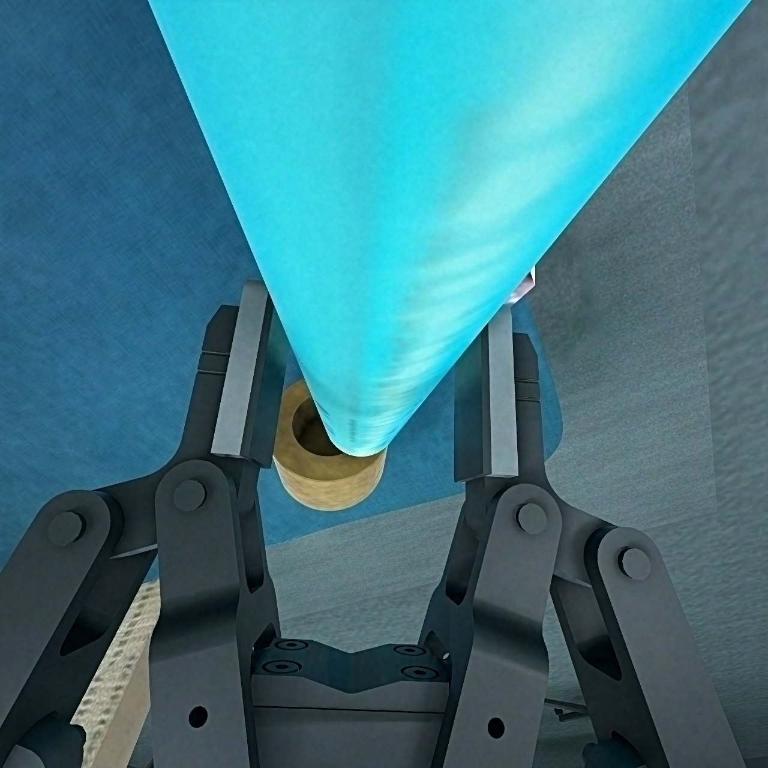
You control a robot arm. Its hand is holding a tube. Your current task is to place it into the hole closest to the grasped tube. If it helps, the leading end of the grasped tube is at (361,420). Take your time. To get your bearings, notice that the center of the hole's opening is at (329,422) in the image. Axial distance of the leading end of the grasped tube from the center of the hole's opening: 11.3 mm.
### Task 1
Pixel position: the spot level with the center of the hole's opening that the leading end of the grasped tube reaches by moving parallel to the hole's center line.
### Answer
(360,430)
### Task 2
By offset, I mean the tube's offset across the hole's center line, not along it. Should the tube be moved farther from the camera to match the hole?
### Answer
Yes
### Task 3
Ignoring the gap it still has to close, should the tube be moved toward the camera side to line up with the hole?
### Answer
No
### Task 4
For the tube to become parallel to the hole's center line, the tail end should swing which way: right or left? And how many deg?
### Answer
1° right
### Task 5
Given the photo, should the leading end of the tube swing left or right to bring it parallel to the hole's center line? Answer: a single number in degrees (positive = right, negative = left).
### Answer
-1
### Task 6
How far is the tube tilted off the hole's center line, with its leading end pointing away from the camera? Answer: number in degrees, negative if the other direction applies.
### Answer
20
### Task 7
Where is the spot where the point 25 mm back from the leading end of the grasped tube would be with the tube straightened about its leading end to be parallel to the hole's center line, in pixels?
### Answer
(362,398)
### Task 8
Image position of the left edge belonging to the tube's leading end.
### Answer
(325,421)
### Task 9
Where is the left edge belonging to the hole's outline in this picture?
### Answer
(292,423)
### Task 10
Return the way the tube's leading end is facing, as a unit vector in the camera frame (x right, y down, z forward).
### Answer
[-0.08, 0.25, 0.97]
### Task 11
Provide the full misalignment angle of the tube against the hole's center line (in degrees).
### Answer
20
